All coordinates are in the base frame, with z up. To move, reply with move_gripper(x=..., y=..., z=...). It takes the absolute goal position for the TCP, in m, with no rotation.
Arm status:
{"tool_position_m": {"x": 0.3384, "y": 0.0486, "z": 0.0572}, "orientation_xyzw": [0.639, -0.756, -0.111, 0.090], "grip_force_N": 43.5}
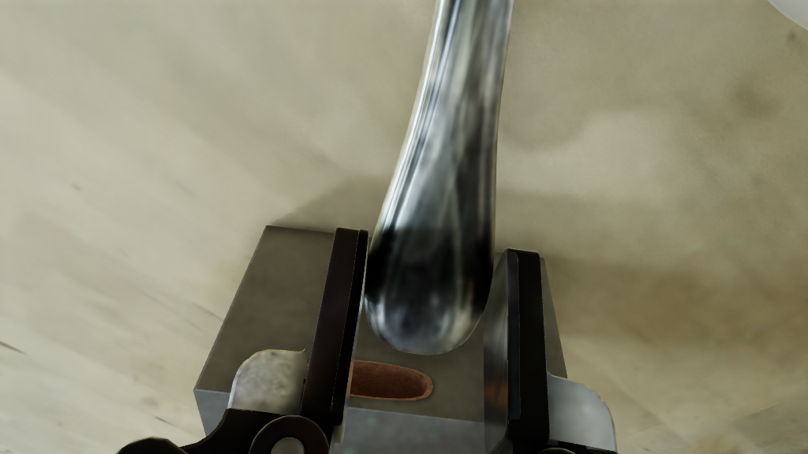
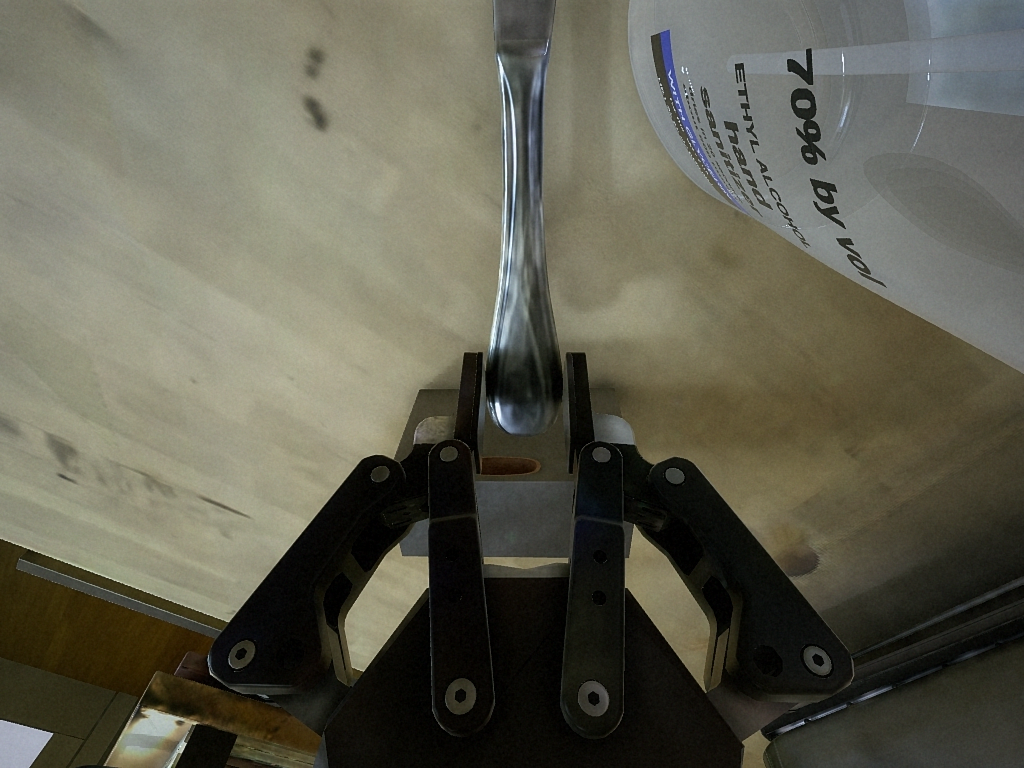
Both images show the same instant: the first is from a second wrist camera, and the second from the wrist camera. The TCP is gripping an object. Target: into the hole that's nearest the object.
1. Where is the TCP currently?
{"x": 0.3384, "y": 0.0486, "z": 0.0572}

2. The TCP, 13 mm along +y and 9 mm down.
move_gripper(x=0.3384, y=0.0616, z=0.0482)

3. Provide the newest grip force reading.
43.5 N
